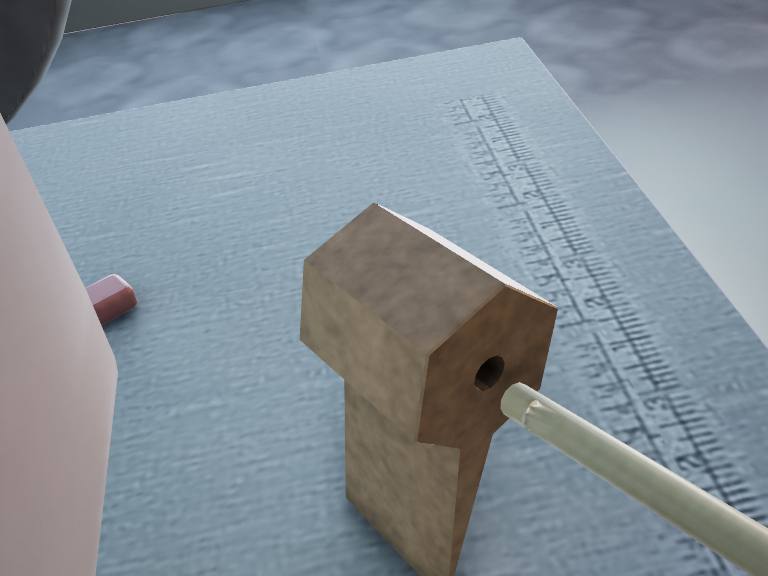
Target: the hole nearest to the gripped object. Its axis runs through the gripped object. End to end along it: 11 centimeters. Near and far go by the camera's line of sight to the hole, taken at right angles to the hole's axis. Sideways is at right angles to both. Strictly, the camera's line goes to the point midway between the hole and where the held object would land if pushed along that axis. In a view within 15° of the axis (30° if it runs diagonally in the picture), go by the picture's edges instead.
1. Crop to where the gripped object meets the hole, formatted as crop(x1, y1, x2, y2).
crop(410, 310, 620, 520)
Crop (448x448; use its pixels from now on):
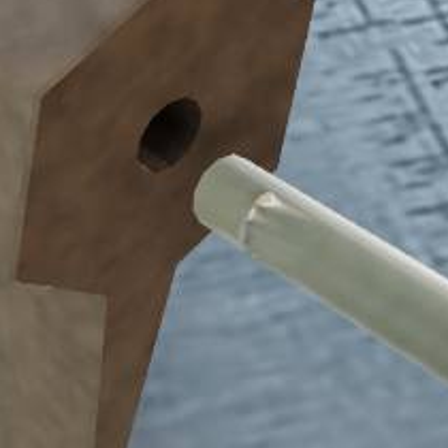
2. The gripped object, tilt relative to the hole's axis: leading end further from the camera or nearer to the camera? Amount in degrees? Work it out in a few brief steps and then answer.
If it were straight, the gripped object would be seen about 59° from end-on
It's seen about 49° from end-on
Its back end leans 59 - 49 = 10° nearer to the camera, so its leading end points further from the camera
So: further, 10°
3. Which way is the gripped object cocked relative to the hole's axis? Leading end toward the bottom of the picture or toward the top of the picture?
down
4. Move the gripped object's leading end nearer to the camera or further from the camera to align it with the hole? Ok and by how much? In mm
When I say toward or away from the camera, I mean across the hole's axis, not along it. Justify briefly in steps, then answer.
Leading end at x=223, y=191, hole at x=169, y=135
Gap along the axis ≈ 11.1 mm
Pushed straight in, it lands at x=145, y=133
Its miss has a component of 21.1 px nearer to the camera
Scale that way ≈ 5.47 px/mm
Offset = 21.1 / 5.47 = 3.9 mm
So: further, 3.9 mm
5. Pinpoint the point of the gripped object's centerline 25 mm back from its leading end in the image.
x=415, y=310
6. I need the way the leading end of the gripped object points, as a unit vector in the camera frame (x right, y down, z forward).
[-0.54, -0.31, 0.79]
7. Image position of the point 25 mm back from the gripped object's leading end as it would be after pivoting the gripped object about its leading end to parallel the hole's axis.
x=425, y=341
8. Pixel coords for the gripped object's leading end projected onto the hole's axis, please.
x=247, y=192
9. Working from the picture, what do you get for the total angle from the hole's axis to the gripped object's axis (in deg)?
11°
